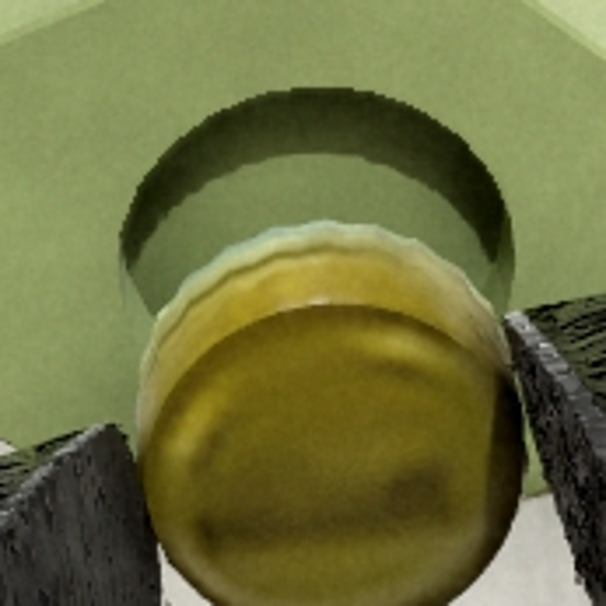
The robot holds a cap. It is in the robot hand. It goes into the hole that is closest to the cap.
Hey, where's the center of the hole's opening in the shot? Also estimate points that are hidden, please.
(318, 269)
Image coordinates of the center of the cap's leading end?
(327, 396)
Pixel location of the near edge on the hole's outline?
(297, 86)
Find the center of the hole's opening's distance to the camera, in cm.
19.5 cm
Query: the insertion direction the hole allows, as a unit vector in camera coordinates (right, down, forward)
[-0.11, -0.50, 0.86]
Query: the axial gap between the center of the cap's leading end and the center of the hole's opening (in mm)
17.3
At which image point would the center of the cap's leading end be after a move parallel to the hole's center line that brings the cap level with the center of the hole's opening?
(314, 287)
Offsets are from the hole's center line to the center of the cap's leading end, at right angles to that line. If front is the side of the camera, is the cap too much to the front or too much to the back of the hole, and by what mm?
Too much to the back, 1.6 mm.
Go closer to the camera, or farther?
Closer.
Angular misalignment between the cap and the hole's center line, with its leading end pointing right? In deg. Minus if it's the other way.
0
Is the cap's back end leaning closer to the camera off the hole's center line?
Yes
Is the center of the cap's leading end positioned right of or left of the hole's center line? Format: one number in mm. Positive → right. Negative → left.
-0.4
